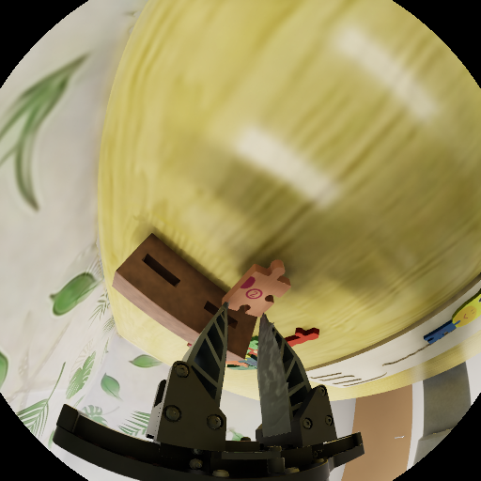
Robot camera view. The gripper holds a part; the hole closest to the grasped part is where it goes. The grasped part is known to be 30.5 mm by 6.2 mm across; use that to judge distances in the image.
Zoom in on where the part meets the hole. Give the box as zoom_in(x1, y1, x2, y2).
zoom_in(200, 210, 350, 360)
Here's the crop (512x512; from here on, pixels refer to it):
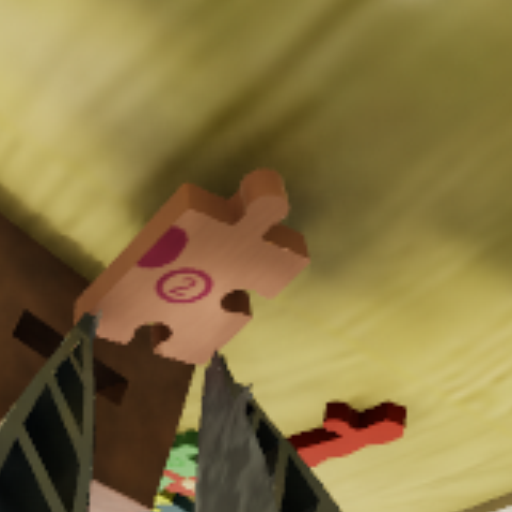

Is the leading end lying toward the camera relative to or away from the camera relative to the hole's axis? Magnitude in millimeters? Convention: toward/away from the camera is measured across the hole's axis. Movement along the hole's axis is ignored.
away, 0.4 mm

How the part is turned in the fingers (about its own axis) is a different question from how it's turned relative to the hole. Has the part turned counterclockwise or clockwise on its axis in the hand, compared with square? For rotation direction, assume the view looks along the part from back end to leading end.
counterclockwise

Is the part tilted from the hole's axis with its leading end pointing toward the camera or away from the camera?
toward

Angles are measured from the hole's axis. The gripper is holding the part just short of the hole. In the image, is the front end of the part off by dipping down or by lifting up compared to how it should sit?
down

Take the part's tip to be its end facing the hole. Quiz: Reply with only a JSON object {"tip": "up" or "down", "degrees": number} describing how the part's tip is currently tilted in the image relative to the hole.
{"tip": "down", "degrees": 14}

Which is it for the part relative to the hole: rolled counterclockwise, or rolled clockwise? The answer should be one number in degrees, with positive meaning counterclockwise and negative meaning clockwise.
14

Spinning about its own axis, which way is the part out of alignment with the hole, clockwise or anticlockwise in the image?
It's out anticlockwise.
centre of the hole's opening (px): [73, 359]
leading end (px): [139, 336]
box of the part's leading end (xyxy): [72, 302, 201, 366]
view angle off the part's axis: 45°
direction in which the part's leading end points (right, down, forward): [-0.52, 0.69, 0.50]
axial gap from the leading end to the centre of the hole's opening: 24.1 mm
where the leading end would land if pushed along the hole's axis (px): [75, 361]
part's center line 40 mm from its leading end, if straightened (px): [289, 272]
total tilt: 14°
